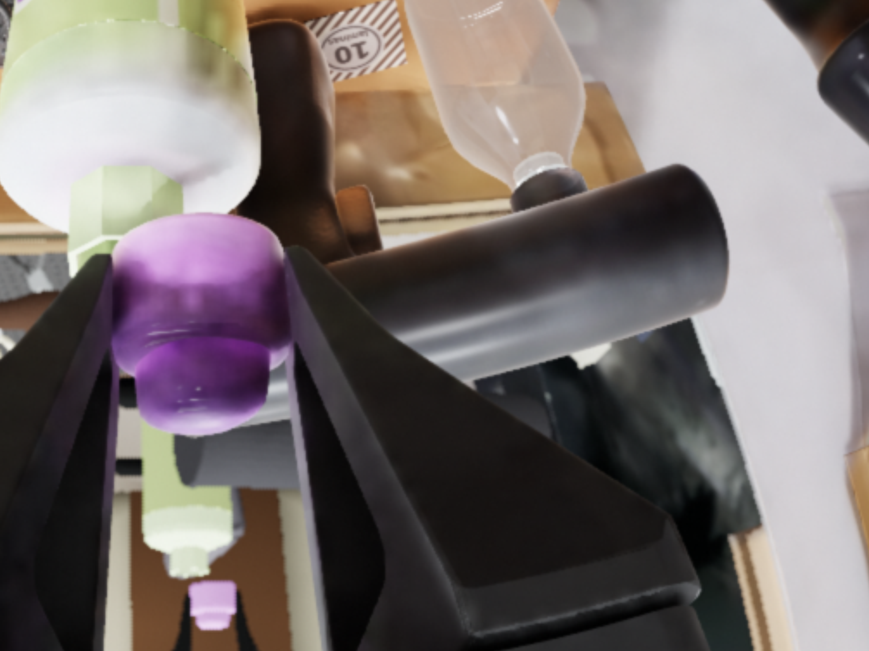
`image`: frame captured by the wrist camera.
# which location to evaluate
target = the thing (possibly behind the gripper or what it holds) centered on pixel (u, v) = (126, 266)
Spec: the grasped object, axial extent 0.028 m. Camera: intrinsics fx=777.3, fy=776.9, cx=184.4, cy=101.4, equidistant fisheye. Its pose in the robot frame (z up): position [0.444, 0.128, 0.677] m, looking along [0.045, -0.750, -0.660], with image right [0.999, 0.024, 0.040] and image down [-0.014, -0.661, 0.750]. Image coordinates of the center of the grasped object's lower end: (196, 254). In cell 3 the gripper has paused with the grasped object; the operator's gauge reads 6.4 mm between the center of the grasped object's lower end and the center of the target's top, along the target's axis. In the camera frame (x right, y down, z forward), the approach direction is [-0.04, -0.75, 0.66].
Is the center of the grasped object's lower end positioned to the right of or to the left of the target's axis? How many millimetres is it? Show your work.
Leading end at (196, 254), target at (126, 266)
Gap along the axis ≈ 6.4 mm
Pushed straight on, it lands at (195, 221)
Its miss has a component of 69.2 px right
Scale that way ≈ 5.83 px/mm
Offset = 69.2 / 5.83 = 11.9 mm
Answer: right, 11.9 mm

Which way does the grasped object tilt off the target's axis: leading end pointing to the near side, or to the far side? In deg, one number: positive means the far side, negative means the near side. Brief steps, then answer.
If it were straight, the grasped object would be seen about 60° from end-on
It's seen about 61° from end-on
Its tail end leans 61 - 60 = 1° to the far side, so its leading end points to the near side
Answer: -1

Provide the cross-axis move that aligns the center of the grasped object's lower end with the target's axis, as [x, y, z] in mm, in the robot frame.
[-11.7, -14.6, 0.0]

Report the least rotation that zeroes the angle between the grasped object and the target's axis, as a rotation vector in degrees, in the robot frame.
[-1, 0, 0]

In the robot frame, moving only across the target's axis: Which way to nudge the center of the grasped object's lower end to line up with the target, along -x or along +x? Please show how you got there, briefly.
Move right ≈ -11.9 mm, along [1.00, 0.01, 0.00]
Move to the far side ≈ 14.5 mm, along [0.01, -1.00, 0.00]
x: -11.9 × 1.0 + 14.5 × 0.01 = -11.8 mm
Answer: -x

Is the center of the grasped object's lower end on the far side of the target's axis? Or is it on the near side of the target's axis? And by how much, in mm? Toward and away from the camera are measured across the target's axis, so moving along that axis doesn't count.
near side, 14.5 mm

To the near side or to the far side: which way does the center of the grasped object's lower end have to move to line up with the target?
far side

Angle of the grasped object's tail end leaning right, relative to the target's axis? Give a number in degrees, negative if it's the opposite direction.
0
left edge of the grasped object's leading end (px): (110, 256)
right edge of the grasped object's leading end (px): (282, 252)
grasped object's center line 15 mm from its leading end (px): (201, 341)
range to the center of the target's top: 14.1 cm
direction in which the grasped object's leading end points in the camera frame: [-0.04, -0.76, 0.65]
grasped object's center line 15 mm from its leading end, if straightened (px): (201, 340)
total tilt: 1°
